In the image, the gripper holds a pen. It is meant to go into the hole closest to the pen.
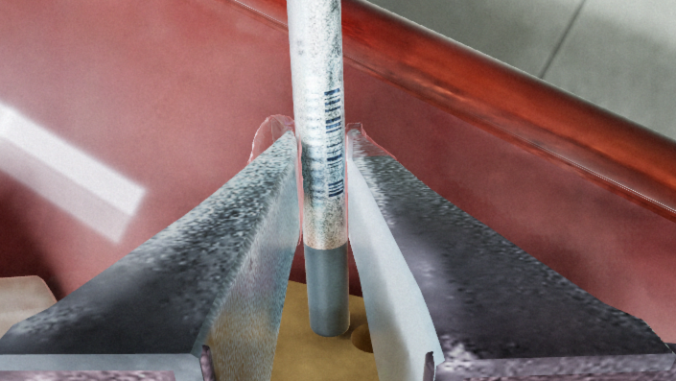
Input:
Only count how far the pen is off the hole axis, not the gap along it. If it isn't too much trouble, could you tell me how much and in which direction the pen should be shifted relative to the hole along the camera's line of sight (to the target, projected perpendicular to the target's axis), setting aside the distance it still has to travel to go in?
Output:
1.5 mm toward the camera

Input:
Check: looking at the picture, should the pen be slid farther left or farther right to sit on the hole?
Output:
Farther right
